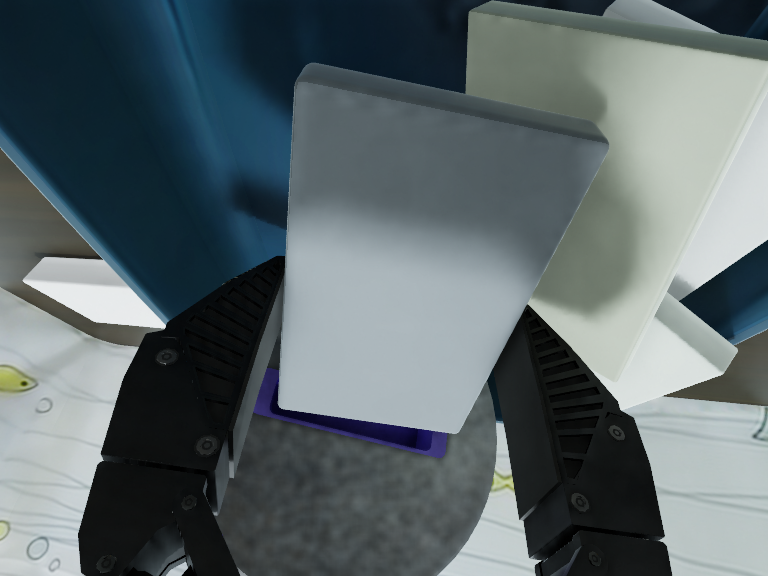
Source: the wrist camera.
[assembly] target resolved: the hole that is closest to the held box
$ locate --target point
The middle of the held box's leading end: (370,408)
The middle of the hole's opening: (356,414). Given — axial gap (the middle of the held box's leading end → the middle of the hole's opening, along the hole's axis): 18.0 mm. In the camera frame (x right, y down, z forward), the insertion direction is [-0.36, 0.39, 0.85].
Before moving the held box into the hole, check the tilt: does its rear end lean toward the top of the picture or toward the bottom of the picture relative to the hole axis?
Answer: up
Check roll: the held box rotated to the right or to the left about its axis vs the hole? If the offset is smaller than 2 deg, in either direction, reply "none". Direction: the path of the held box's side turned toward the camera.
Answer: none
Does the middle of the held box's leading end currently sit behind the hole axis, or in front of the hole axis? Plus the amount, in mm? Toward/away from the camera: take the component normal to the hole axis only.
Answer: 0 mm
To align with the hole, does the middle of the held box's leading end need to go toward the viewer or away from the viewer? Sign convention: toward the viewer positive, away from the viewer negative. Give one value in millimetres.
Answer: 0
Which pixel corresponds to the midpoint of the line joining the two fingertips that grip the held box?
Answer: (398,286)
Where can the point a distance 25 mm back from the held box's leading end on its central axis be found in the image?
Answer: (380,373)
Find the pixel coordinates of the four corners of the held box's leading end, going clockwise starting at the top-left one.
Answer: (285,380), (455,406), (458,436), (277,410)
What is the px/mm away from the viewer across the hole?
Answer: 2.0
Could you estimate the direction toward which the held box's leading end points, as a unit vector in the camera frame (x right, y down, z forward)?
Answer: [-0.18, 0.74, 0.65]
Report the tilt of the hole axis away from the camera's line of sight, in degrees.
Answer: 19.9
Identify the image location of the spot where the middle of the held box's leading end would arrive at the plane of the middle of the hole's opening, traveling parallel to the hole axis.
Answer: (357,414)
